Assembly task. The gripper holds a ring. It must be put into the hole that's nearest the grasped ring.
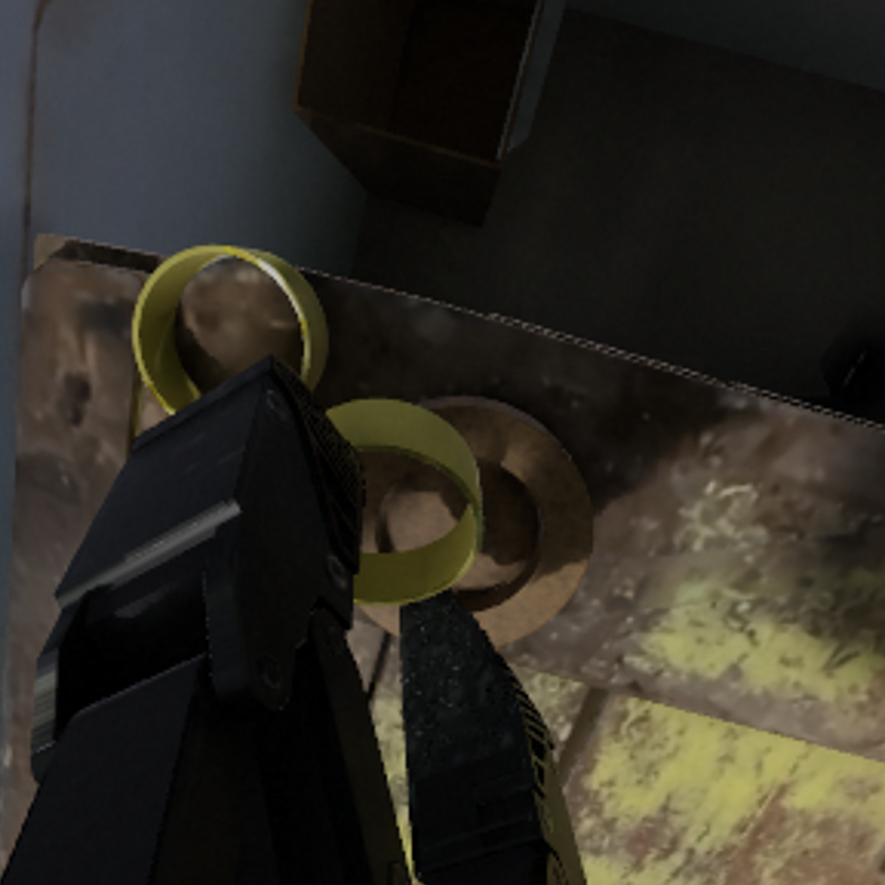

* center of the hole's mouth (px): (458, 538)
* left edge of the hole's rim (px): (373, 527)
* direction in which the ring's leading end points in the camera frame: [0.05, -0.64, 0.77]
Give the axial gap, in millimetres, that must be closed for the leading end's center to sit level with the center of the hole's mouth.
Can't tell exactly at this size: about 4 to 25 mm. A closer look would settle it.
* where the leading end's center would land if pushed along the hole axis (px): (390, 462)
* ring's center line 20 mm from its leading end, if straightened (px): (373, 510)
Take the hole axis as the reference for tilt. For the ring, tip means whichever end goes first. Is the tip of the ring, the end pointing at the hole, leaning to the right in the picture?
No
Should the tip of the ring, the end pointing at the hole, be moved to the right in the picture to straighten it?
Yes
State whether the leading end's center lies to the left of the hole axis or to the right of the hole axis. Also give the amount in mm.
left, 23.4 mm
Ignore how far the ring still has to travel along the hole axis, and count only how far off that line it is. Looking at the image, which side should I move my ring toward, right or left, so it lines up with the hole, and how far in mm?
Right, 23.4 mm
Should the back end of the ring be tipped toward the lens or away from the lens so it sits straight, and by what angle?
Toward the lens, 19°
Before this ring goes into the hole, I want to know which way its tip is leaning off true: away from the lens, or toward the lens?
Toward the lens
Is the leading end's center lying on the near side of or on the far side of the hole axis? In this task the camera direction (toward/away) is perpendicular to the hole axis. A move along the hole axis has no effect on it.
near side
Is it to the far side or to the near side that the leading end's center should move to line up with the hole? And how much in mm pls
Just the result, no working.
far side, 21.5 mm
